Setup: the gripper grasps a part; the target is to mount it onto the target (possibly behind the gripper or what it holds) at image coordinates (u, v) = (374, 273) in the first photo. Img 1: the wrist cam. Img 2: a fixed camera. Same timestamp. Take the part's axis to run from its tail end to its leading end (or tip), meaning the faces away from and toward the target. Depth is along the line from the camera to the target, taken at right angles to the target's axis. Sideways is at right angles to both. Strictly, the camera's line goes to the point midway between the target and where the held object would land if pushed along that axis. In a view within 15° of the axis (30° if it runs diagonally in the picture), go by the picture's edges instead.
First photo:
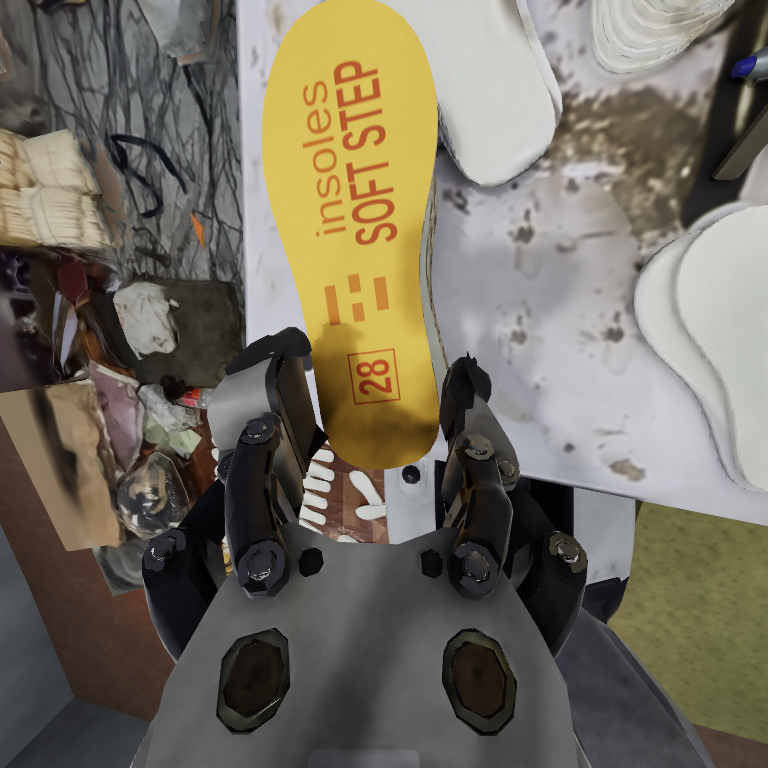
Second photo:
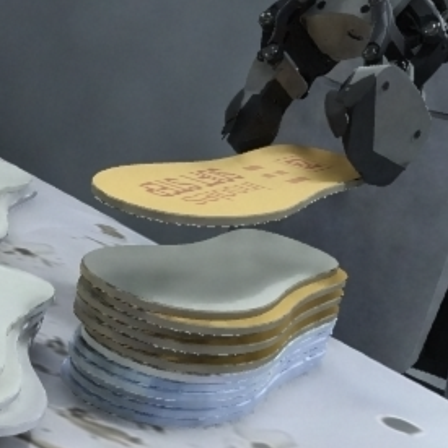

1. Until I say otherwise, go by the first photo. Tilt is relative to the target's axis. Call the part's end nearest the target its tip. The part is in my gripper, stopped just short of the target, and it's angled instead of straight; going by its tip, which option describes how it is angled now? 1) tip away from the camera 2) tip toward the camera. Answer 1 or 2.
1
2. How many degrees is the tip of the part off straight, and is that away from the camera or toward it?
2°, away from the camera
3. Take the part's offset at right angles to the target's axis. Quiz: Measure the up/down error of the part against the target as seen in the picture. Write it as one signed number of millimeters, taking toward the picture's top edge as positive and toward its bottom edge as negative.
+1.0 mm
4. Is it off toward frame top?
Yes
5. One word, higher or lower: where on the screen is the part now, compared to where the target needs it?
higher
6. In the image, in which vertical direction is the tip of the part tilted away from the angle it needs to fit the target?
Down
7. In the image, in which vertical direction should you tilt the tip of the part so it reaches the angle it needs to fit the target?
Up
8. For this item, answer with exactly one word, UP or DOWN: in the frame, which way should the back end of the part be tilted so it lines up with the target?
DOWN
